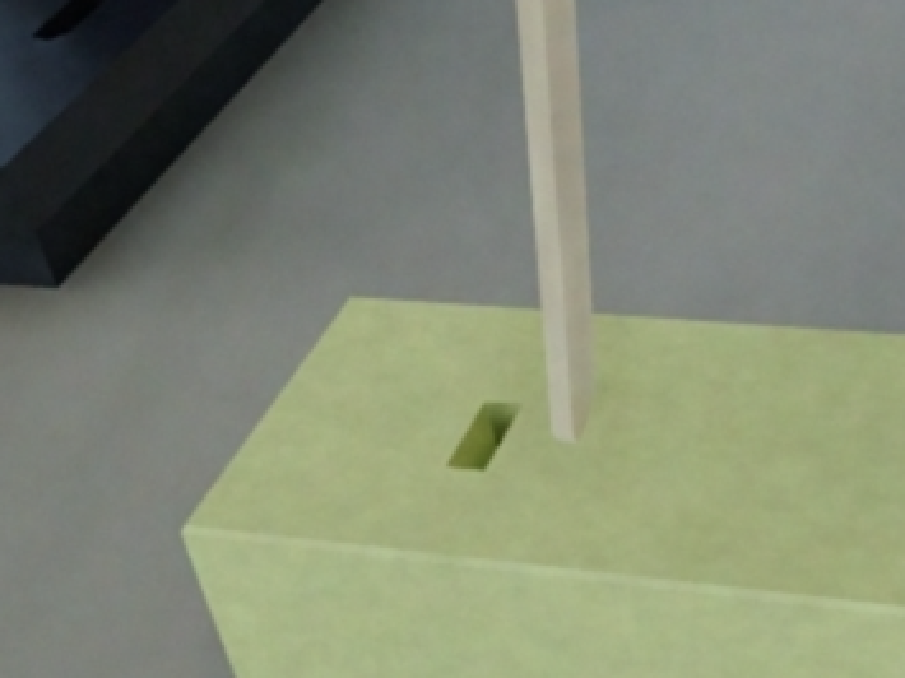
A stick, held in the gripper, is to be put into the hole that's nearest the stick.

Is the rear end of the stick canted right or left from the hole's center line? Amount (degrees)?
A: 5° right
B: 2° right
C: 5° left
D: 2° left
A
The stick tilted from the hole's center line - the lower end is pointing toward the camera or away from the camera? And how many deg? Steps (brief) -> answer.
If it were straight, the stick would be seen about 52° from end-on
It's seen about 40° from end-on
Its rear end leans 52 - 40 = 12° toward the camera, so its lower end points away from the camera
Final answer: away, 12°
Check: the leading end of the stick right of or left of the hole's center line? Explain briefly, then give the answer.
Lower end at (575, 424), hole at (484, 435)
Gap along the axis ≈ 5.2 mm
Pushed straight in, it lands at (589, 485)
Its miss has a component of 89.6 px right
Scale that way ≈ 14.7 px/mm
Offset = 89.6 / 14.7 = 6.1 mm
Final answer: right
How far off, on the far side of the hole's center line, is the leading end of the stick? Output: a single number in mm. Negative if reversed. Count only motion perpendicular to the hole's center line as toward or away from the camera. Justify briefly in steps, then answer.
Lower end at (575, 424), hole at (484, 435)
Gap along the axis ≈ 5.2 mm
Pushed straight in, it lands at (589, 485)
Its miss has a component of 73.9 px toward the camera
Scale that way ≈ 9.09 px/mm
Offset = 73.9 / 9.09 = 8.1 mm
Final answer: -8.1
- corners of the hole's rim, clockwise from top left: (485, 401), (523, 404), (484, 470), (445, 467)
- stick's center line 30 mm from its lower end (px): (551, 73)
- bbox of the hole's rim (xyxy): [445, 401, 523, 470]
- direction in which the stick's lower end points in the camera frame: [0.00, 0.70, 0.72]
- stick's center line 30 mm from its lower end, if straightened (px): (483, 18)
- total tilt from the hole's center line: 14°
